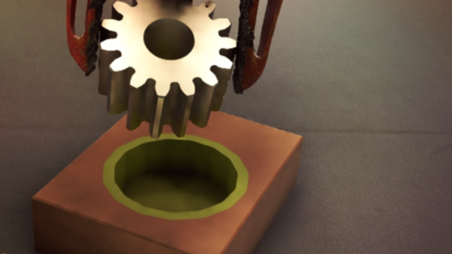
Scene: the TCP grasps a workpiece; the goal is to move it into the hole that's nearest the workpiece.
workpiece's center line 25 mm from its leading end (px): (169, 39)

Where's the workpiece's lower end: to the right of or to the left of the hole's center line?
left
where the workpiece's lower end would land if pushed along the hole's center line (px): (157, 182)
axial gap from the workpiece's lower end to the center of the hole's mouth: 41 mm
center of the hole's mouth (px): (176, 173)
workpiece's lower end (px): (161, 84)
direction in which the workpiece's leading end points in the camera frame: [-0.17, 0.48, 0.86]

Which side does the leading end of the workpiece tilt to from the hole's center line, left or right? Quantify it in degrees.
left, 4°
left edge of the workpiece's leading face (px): (97, 77)

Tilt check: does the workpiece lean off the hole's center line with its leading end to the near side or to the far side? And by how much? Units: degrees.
far side, 27°

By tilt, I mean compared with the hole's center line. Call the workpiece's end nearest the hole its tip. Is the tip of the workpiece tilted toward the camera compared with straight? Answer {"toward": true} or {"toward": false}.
{"toward": false}
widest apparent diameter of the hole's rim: 123 px
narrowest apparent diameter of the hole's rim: 72 px

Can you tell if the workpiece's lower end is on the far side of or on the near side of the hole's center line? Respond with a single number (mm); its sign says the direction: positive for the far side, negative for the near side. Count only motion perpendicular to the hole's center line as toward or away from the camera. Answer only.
-6

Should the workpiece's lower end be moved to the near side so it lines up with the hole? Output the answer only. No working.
no
